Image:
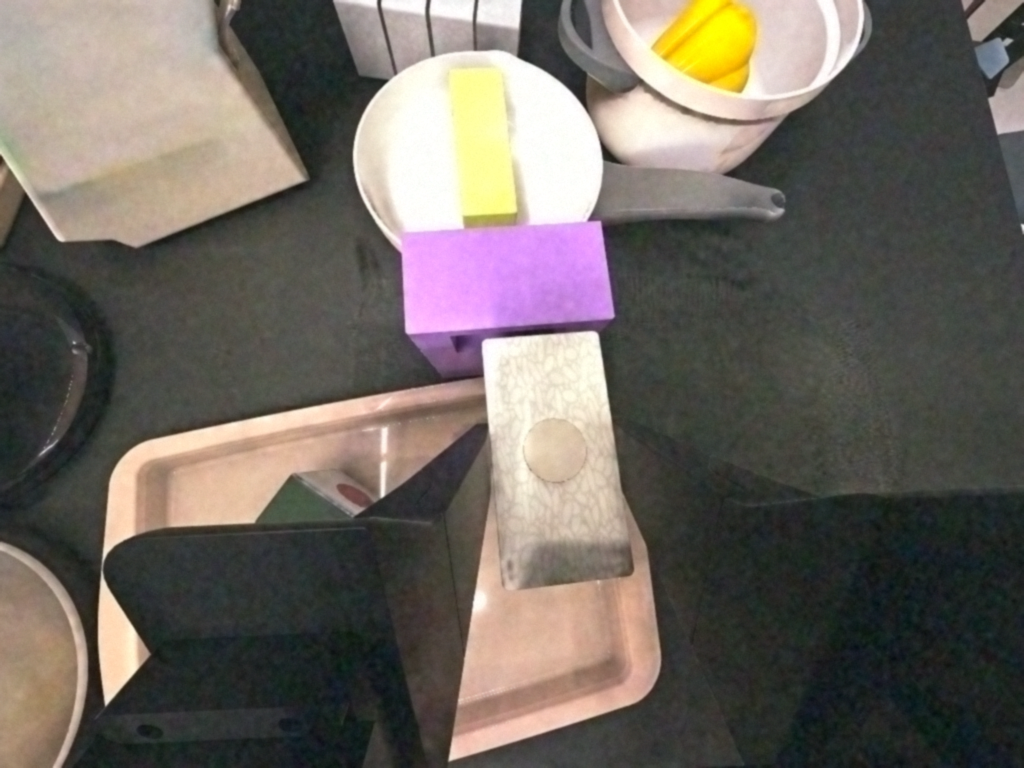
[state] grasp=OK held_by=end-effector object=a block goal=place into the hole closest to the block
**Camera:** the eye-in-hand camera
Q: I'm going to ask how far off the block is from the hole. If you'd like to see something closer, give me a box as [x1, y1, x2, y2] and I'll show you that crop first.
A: [330, 210, 700, 580]
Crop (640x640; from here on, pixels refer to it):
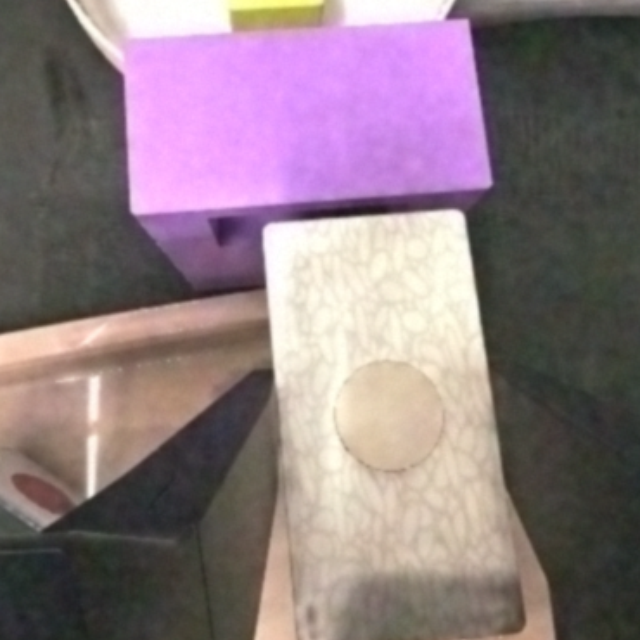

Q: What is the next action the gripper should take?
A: Swing the block's tail end 3° to the far side, pivoting on its leading end. Move the block 9.7 mm left and 2.7 mm to the far side. Then slide it straight in.

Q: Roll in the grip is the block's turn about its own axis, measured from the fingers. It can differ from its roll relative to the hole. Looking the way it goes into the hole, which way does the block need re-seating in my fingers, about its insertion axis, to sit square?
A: Counterclockwise

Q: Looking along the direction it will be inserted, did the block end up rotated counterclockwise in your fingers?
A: No
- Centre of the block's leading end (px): (357, 232)
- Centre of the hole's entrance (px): (307, 226)
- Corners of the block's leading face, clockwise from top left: (262, 221), (464, 207), (435, 242), (264, 255)
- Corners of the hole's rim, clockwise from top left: (206, 218), (409, 202), (390, 233), (219, 247)
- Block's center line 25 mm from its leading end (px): (371, 361)
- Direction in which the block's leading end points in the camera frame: [-0.09, -0.97, 0.21]
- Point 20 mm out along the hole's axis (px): (316, 325)
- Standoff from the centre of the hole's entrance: 3.1 mm
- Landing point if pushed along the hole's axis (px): (355, 217)
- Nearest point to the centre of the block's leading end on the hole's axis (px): (308, 241)
